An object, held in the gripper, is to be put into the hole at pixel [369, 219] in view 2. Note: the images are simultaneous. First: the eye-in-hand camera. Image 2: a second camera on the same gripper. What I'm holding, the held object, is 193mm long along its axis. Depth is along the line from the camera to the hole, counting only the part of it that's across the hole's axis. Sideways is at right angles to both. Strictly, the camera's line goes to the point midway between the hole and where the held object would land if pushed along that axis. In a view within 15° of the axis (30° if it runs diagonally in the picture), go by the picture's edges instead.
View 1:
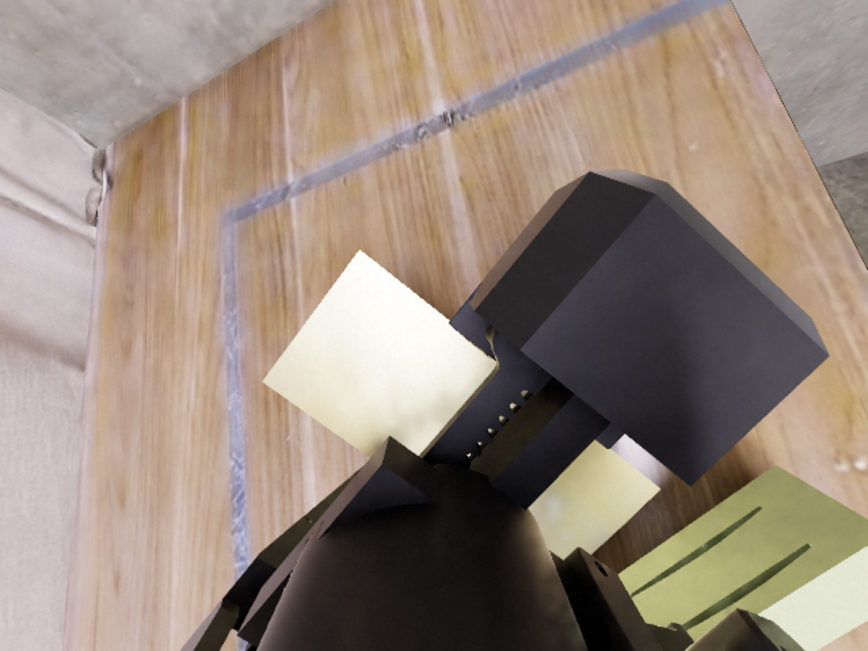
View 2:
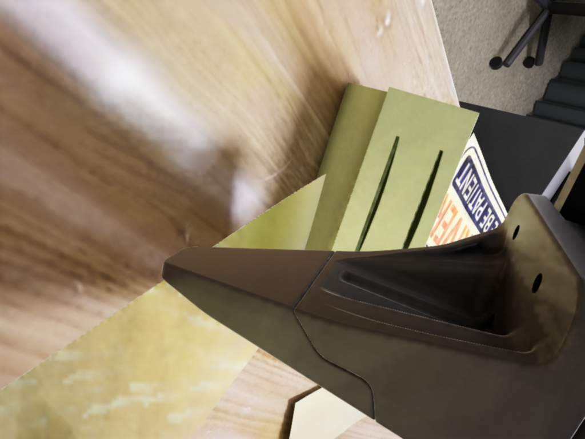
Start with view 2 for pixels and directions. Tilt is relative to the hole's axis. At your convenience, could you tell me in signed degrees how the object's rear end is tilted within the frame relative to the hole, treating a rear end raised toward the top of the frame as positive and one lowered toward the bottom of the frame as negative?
-8°
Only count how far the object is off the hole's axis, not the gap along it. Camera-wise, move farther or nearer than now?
Nearer
